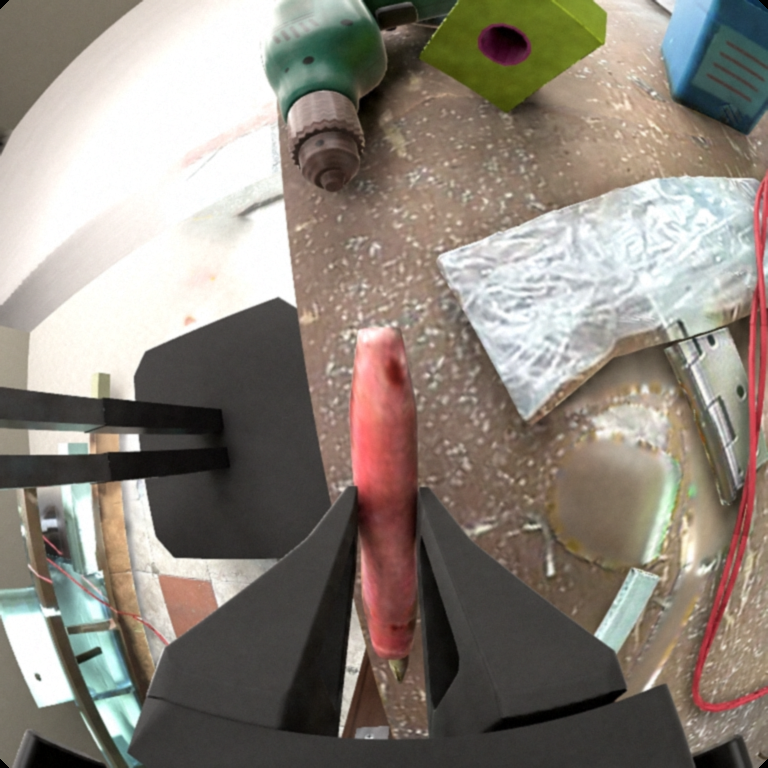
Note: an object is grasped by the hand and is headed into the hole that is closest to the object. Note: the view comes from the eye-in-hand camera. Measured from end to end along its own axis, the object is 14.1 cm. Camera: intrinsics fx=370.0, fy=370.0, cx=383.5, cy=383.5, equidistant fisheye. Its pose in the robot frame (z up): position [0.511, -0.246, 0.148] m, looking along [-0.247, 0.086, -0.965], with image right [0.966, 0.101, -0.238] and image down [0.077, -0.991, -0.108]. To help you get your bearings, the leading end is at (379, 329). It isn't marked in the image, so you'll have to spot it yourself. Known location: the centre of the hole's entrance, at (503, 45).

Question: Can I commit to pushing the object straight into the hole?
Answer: Not yet. Swing the object's back end 24° to the left and 2° toward the viewer, pivoting on its leading end. Then guide it straight in.

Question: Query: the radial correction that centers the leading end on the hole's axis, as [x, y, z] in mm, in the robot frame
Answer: [0.3, -0.1, 0.0]

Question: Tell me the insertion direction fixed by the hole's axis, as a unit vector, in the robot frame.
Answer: [0.29, 0.96, 0.00]
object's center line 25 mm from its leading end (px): (381, 415)
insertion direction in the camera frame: [0.37, -0.93, 0.01]
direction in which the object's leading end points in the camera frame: [-0.03, -1.00, -0.05]
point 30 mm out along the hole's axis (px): (488, 78)
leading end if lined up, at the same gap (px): (380, 330)
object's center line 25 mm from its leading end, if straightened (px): (346, 409)
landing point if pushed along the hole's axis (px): (503, 45)
